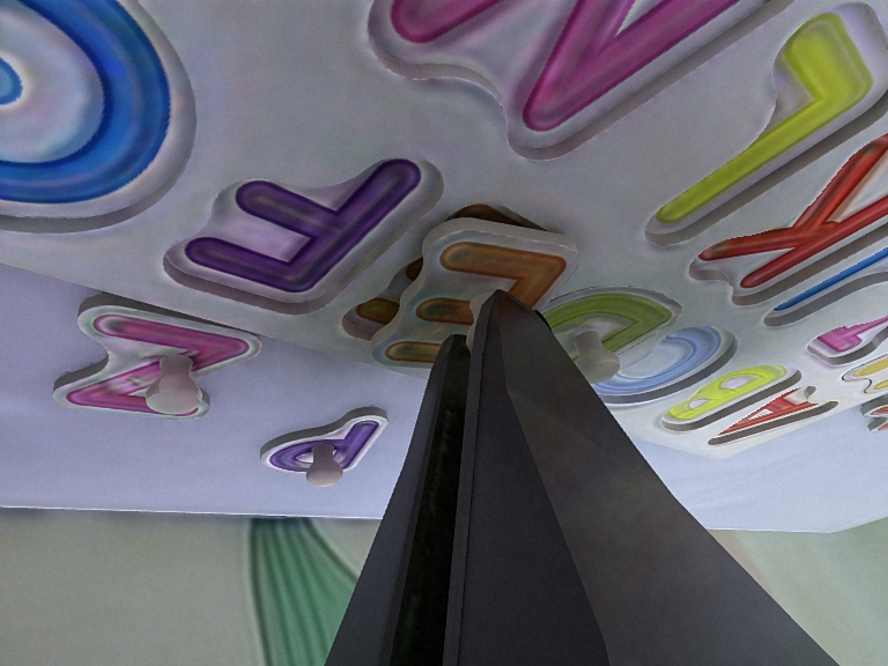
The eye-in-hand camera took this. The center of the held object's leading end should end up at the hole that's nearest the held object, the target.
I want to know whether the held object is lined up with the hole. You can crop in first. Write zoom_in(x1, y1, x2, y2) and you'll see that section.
zoom_in(310, 30, 820, 540)
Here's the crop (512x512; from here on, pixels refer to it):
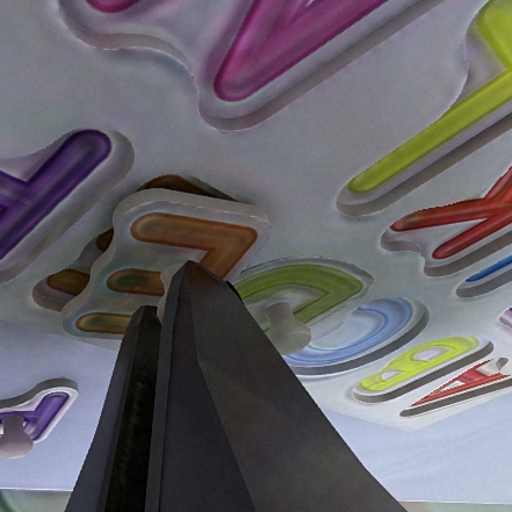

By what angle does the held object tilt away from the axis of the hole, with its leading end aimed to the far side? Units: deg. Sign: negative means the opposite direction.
0

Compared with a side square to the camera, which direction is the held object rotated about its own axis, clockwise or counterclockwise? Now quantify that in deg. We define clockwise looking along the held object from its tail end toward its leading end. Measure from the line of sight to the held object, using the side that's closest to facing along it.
clockwise, 32 degrees

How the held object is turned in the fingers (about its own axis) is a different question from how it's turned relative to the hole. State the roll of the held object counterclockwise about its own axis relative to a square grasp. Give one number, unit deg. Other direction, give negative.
+15

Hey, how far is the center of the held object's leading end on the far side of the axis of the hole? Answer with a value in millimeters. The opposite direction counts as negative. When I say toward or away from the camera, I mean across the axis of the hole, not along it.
+0.4

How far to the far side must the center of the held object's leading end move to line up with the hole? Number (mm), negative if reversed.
-0.4

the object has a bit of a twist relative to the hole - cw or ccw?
ccw

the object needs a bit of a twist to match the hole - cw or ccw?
cw

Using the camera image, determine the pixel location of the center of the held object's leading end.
[156, 271]

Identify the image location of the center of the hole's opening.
[146, 263]

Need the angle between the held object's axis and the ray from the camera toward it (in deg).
56 degrees

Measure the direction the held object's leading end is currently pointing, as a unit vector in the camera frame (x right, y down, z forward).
[-0.17, -0.83, 0.53]

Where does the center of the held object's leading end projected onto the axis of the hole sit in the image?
[148, 272]

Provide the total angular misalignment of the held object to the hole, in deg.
1 degree
